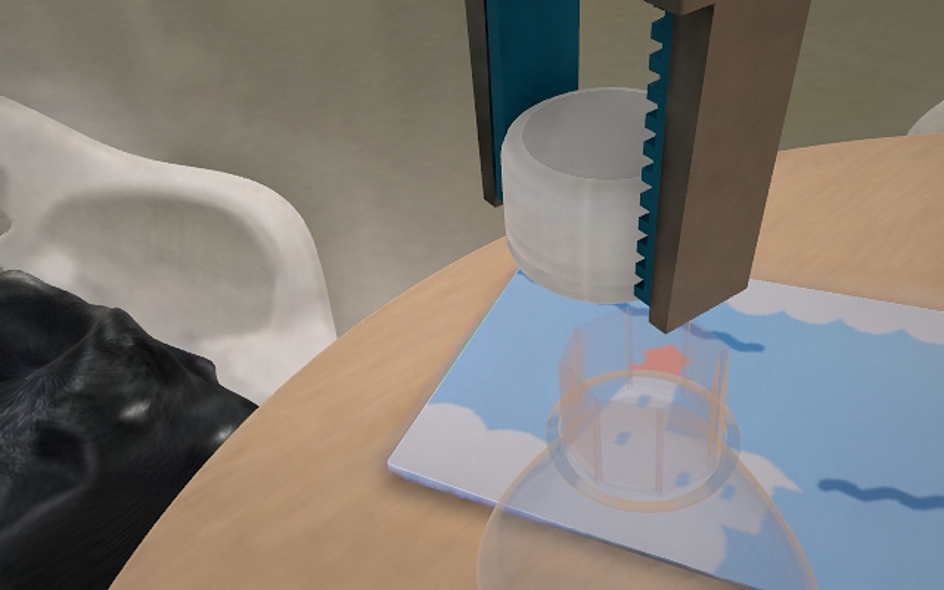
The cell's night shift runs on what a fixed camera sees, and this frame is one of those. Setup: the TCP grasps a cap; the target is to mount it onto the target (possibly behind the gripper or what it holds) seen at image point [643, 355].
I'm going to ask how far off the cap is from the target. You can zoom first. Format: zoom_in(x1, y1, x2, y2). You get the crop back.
zoom_in(360, 0, 860, 500)
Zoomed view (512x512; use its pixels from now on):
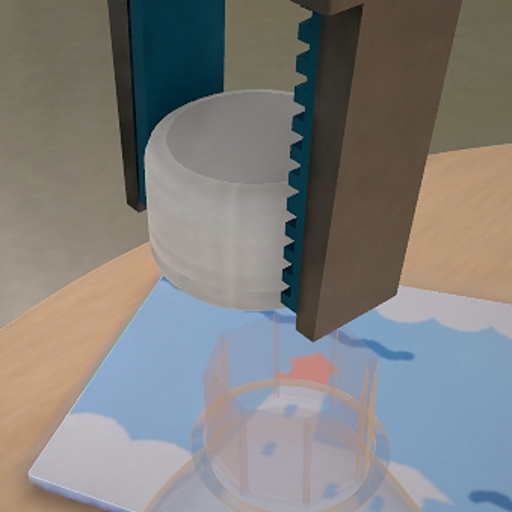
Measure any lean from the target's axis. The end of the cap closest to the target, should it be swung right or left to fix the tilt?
It should be swung right.
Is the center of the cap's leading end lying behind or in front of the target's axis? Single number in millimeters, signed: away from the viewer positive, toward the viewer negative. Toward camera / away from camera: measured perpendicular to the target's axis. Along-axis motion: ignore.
13.4
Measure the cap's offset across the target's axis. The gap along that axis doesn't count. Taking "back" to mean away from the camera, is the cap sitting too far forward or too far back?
too far back
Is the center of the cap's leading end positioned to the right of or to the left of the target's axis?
Left
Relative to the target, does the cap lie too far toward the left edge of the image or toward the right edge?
It lies too far toward the left edge.
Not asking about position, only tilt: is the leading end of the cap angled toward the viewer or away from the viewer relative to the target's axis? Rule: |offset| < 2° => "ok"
Away
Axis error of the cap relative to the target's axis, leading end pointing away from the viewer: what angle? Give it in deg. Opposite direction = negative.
5
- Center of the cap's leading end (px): (252,252)
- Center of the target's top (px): (290,364)
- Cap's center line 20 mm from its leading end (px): (254,145)
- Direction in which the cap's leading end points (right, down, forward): [0.08, 0.76, 0.65]
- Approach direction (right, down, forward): [0.11, 0.81, 0.57]
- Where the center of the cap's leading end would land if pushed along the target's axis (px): (253,314)
